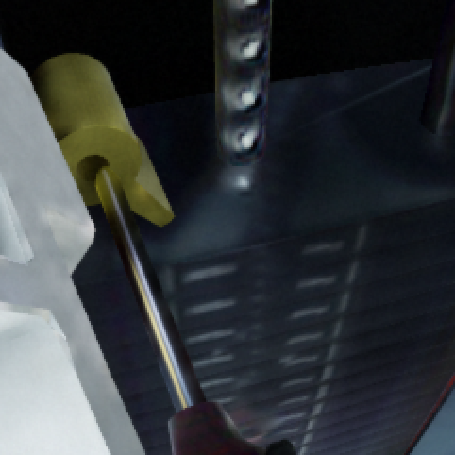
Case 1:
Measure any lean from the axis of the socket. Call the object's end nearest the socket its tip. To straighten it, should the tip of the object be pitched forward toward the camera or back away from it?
The tip should be pitched back away from the camera.

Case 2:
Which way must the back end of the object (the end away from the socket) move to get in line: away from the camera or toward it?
Toward it

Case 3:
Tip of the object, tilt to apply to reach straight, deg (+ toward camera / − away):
-4°

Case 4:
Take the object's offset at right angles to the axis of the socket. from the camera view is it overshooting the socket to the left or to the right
to the right

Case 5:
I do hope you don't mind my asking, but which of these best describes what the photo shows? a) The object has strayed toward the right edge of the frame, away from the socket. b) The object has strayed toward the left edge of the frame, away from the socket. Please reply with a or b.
a
